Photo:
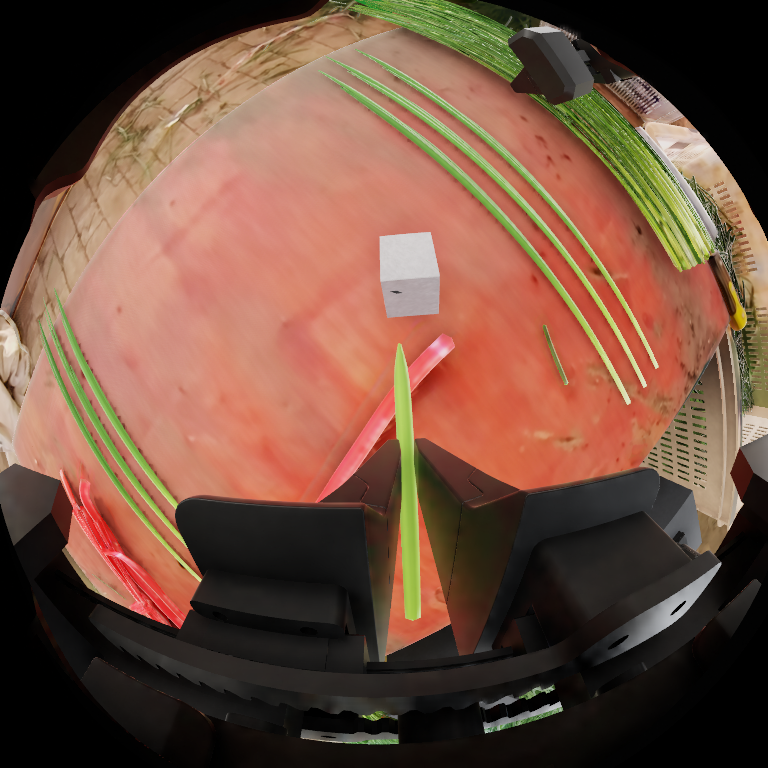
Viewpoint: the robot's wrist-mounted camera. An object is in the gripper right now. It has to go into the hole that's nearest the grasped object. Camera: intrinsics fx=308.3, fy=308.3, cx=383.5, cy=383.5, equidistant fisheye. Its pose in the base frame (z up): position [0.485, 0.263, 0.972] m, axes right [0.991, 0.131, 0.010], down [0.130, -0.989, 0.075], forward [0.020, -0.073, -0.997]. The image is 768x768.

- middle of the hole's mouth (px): (396, 292)
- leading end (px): (399, 343)
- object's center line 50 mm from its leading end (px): (406, 455)
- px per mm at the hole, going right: 2.0
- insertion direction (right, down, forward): [-0.02, -0.89, 0.45]

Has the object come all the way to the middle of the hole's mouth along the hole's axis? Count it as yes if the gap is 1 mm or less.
no
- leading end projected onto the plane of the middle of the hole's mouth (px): (396, 289)

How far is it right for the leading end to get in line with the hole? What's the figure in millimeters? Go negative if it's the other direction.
0

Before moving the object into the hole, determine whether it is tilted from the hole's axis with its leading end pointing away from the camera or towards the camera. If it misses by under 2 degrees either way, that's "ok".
ok

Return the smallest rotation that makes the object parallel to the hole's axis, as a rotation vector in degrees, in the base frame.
[1, 0, 0]

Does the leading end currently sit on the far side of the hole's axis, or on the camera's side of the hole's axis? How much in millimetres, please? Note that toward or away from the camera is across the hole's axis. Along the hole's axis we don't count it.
camera's side, 2 mm

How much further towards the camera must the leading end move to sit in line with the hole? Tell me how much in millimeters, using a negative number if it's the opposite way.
-2

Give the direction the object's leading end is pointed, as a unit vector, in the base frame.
[-0.13, 0.84, -0.53]

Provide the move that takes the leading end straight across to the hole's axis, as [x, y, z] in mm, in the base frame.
[0.5, -1.0, -1.8]
